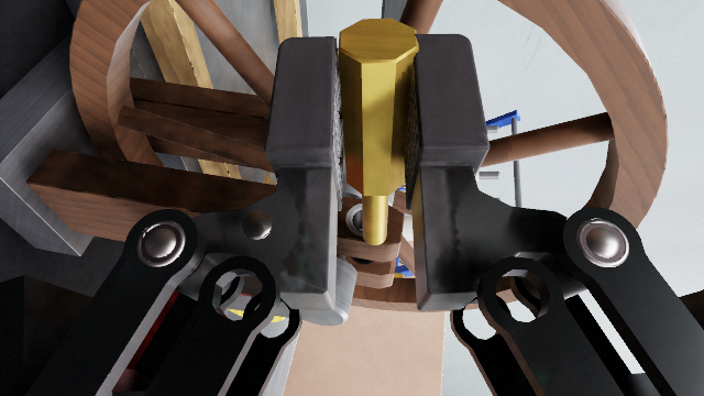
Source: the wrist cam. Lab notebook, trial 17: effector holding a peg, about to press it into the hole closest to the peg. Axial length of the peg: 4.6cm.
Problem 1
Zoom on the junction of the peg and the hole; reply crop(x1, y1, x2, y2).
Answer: crop(270, 120, 450, 300)
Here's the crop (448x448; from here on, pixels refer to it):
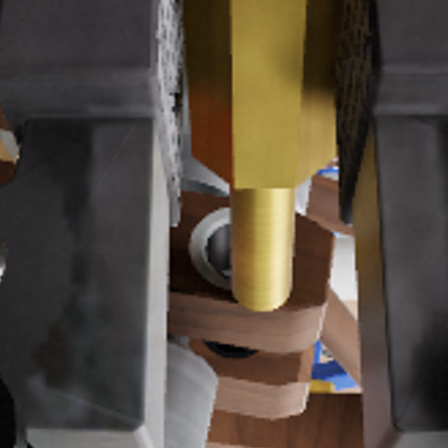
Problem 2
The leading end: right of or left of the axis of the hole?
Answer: right
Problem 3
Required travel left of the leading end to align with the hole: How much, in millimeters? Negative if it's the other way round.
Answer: 1.9
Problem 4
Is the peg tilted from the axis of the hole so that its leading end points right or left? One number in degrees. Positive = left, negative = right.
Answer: -1
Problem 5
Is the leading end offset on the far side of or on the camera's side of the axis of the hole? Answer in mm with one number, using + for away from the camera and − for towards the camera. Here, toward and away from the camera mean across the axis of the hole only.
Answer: -4.7
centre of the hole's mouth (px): (240, 248)
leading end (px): (261, 291)
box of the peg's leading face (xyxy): [231, 267, 290, 316]
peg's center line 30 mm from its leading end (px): (265, 30)
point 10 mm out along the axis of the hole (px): (242, 178)
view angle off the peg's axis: 33°
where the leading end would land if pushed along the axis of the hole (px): (260, 294)
